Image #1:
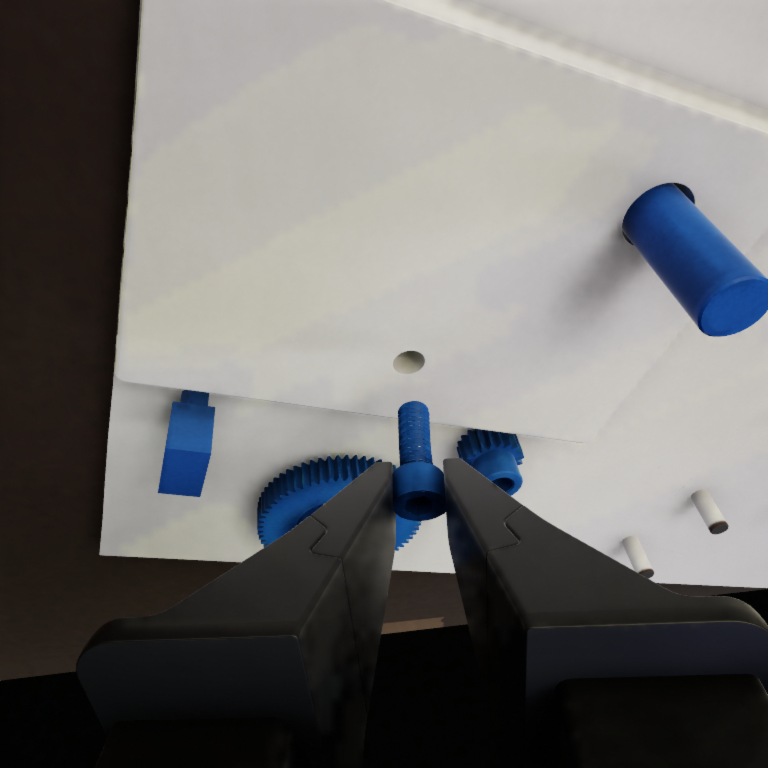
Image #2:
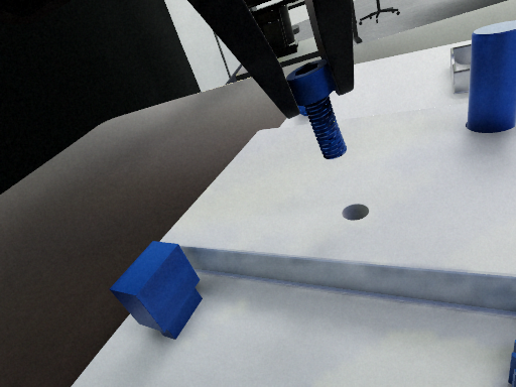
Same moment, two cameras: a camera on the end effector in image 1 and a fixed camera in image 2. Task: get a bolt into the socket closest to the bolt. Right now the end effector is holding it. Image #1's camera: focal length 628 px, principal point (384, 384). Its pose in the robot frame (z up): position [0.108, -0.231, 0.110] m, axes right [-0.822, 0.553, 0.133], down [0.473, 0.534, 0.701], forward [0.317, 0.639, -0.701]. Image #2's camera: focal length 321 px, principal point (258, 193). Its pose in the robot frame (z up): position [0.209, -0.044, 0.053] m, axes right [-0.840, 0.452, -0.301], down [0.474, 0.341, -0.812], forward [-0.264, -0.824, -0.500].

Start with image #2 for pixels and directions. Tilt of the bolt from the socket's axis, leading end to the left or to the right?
Right
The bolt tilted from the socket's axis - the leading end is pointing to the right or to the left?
Right
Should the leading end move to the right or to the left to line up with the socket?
Right
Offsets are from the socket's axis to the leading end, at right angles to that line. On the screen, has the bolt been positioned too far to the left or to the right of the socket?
It has been positioned too far to the left.
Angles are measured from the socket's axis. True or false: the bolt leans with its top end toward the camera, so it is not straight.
True
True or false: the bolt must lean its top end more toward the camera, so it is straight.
False
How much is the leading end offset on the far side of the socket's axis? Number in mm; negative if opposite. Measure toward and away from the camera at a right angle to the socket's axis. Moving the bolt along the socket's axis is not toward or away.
3.6
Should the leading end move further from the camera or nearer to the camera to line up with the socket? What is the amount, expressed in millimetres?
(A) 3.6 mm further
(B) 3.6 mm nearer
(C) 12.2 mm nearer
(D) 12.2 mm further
B
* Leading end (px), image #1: (413, 411)
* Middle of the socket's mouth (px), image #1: (408, 363)
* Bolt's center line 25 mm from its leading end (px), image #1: (418, 495)
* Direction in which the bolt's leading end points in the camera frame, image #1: [-0.02, -0.72, 0.69]
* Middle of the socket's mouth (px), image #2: (355, 211)
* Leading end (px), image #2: (335, 153)
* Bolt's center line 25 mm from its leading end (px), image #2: (309, 79)
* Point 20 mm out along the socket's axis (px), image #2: (345, 161)
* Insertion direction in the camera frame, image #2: [0.30, 0.81, 0.50]
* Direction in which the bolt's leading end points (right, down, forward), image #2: [0.41, 0.77, 0.49]
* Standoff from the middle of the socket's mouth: 21.6 mm
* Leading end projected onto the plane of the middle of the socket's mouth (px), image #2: (346, 206)
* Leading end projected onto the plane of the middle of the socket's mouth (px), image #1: (400, 354)
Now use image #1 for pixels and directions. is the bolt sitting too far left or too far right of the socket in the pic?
too far left
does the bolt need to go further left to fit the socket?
no
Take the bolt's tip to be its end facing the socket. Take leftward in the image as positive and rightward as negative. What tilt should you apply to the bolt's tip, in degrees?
7°
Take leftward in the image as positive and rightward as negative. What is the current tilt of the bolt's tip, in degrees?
-7°
